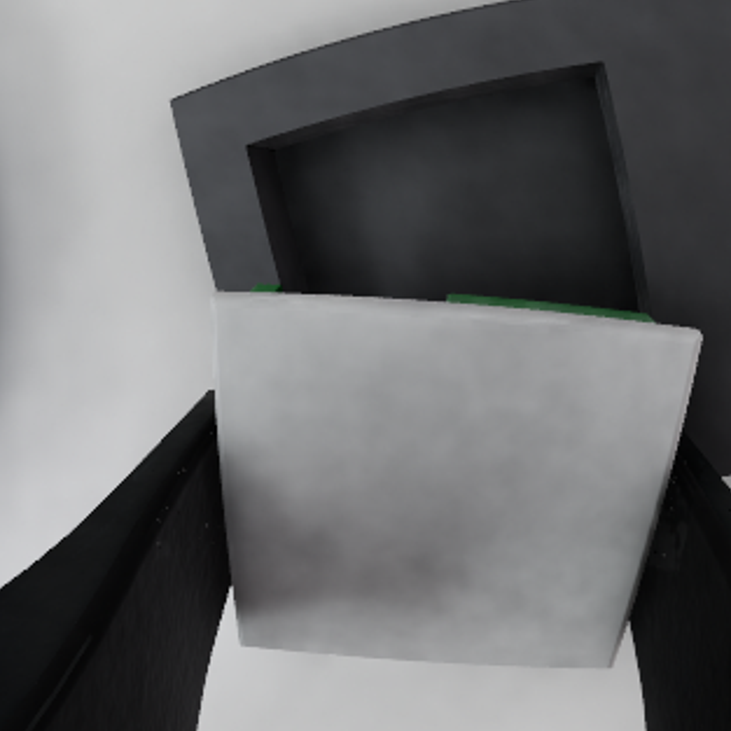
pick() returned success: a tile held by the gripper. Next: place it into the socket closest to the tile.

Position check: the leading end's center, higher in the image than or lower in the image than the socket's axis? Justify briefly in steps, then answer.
Leading end at (442, 438), socket at (450, 238)
Gap along the axis ≈ 8.7 mm
Pushed straight in, it lands at (448, 421)
Its miss has a component of 184.0 px down in the image
Scale that way ≈ 6.03 px/mm
Offset = 184.0 / 6.03 = 30.5 mm
=> Lower
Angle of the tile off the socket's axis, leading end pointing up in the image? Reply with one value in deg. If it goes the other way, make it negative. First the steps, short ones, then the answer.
Leading end at (442, 438)
20 mm back along its center line: (442, 504)
If it were straight, that would be at (424, 488)
The difference has a component of 16.1 px down in the image
At about 7.0 px/mm, that's 16.1 / 7.0 = 2.3 mm
Its back end leans asin(2.3 / 20) = 7° that way, so its leading end points up in the image
=> 7
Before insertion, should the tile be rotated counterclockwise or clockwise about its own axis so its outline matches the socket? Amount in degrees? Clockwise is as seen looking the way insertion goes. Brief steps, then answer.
Across its leading end, its midline runs from (259, 426) to (621, 451)
Matched to the socket, that would run from (269, 473) to (623, 402)
So it's rolled about 17° clockwise
=> Counterclockwise, 17°
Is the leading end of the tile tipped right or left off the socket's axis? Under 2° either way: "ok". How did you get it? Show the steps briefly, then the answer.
Leading end at (442, 438)
20 mm back along its center line: (442, 504)
If it were straight, that would be at (424, 488)
The difference has a component of 17.3 px right
At about 7.62 px/mm, that's 17.3 / 7.62 = 2.3 mm
Its back end leans asin(2.3 / 20) = 7° that way, so its leading end points left
=> Left
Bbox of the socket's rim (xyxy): [245, 61, 656, 410]
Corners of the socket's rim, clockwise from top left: (245, 145), (603, 61), (656, 350), (313, 410)
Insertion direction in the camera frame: [0.13, -0.38, 0.92]
